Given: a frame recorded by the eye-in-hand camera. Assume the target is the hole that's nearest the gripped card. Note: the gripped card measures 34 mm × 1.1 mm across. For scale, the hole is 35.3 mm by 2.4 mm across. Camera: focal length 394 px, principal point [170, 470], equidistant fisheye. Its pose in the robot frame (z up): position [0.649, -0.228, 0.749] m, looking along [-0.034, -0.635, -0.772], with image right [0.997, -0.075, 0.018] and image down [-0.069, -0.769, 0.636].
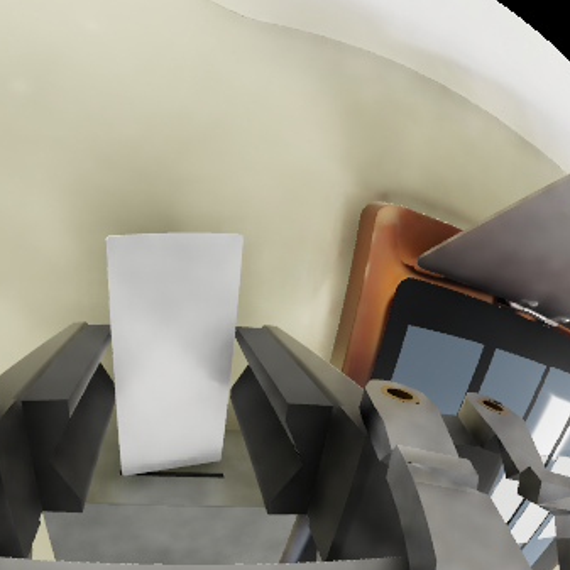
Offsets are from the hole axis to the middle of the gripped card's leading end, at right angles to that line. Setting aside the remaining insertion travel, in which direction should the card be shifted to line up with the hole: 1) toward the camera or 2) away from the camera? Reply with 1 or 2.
1
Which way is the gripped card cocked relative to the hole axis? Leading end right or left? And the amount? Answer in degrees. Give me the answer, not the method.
Right, 1 deg
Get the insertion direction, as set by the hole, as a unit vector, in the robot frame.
[-0.12, -0.99, 0.00]
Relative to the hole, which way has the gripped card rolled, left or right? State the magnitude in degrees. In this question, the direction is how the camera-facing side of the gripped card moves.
Right, 14 deg
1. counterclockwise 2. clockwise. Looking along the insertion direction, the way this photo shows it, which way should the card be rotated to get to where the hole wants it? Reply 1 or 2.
2
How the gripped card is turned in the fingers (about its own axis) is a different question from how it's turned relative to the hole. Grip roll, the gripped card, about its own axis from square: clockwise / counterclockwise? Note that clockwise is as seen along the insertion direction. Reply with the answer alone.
Counterclockwise
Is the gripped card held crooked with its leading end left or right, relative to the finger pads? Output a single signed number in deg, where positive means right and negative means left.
0
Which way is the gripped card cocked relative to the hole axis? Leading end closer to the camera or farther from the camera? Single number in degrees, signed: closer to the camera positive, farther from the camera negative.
-2
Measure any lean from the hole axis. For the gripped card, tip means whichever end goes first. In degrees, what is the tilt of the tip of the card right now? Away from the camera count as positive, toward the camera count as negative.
+2°
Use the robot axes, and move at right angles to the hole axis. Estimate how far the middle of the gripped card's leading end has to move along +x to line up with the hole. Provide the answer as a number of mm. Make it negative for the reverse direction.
-0.2
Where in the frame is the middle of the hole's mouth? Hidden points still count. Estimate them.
[171, 474]
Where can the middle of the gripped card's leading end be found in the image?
[172, 467]
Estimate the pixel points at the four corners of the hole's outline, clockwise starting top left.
[119, 470], [223, 473], [224, 477], [118, 475]
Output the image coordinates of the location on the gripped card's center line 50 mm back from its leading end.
[175, 324]
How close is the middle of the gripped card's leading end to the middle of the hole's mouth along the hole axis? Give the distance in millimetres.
1.9 mm
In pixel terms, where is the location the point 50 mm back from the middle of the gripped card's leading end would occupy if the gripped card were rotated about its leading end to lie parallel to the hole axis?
[180, 321]
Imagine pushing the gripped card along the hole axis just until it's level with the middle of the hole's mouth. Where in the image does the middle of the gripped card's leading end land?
[172, 471]
